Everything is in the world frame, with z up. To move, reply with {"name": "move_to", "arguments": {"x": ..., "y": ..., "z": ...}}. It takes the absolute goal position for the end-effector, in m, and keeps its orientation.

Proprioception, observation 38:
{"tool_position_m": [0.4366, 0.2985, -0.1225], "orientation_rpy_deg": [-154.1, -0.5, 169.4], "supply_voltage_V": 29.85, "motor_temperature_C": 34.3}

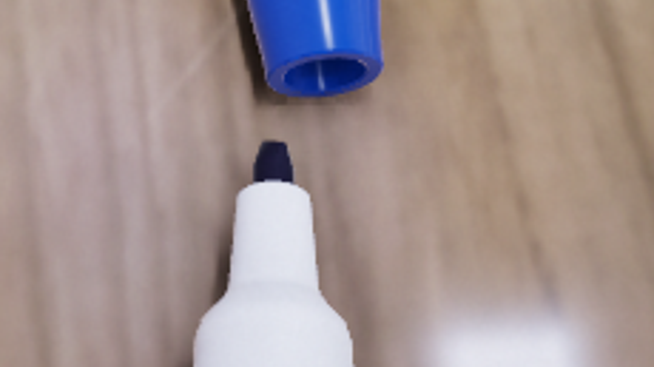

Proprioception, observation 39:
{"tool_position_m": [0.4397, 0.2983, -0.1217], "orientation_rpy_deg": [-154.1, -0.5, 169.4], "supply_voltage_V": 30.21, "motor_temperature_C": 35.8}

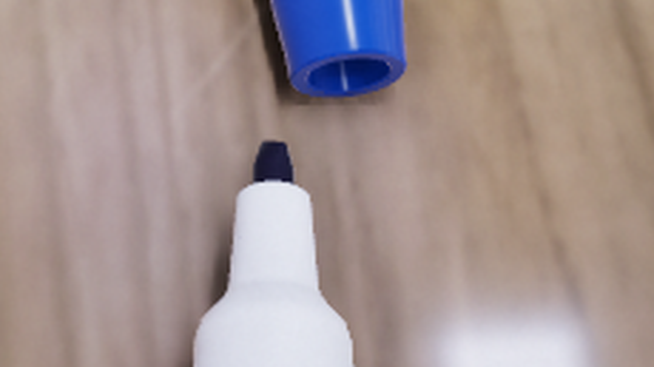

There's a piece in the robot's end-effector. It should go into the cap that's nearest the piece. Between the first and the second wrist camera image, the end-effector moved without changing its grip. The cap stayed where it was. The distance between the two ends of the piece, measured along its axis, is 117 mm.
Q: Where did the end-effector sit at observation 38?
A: [0.4366, 0.2985, -0.1225]
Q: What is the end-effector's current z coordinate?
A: -0.1217
